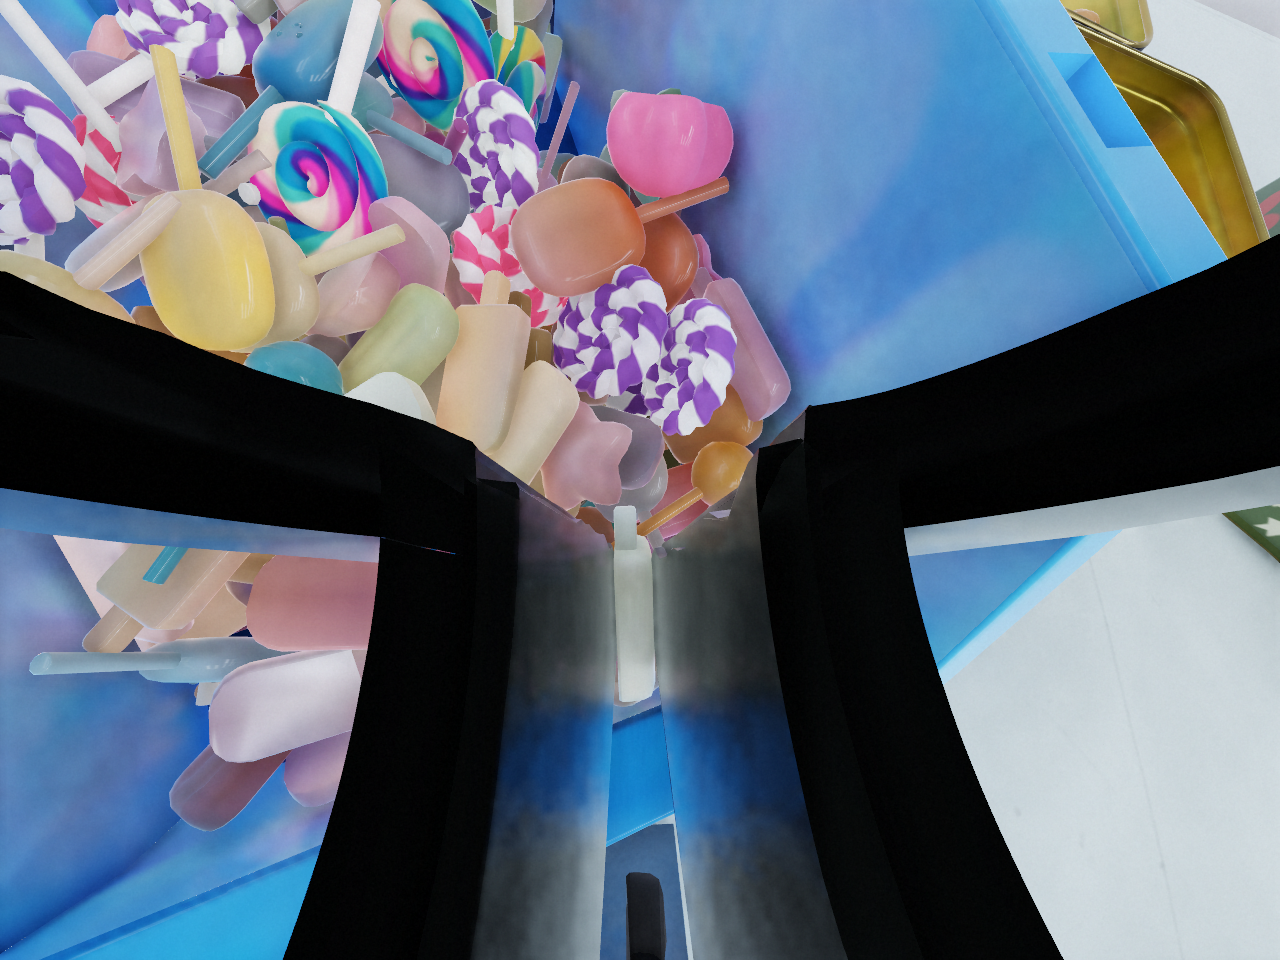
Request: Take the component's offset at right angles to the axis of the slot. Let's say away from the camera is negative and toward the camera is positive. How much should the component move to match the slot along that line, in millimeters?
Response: +9.7 mm
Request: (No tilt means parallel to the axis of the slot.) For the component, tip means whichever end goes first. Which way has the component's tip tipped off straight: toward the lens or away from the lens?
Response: Away from the lens, by 2.0°.
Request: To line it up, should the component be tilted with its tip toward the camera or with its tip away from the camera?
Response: Tilt it 2.0° with its tip toward the camera.
